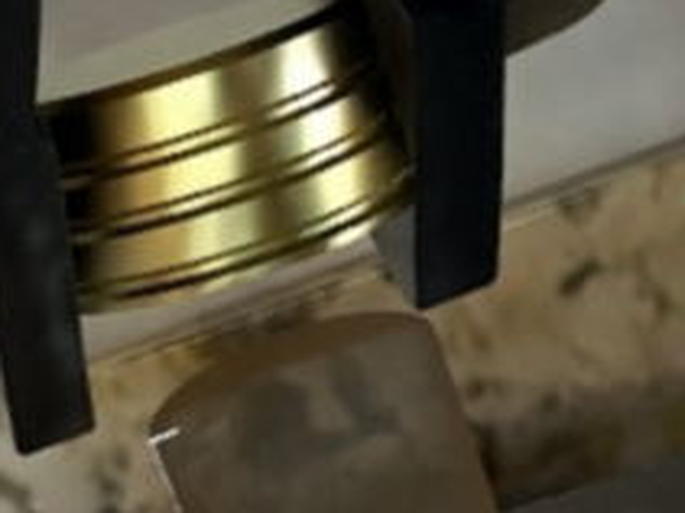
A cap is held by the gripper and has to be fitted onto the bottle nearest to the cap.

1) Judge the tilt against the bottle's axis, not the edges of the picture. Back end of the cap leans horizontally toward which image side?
Right

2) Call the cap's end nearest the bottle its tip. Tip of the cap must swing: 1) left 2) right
2

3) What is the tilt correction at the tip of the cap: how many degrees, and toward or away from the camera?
7° away from the camera

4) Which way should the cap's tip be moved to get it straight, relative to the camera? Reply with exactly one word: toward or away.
away

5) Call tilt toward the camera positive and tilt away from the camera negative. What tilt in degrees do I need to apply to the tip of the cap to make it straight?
-7°
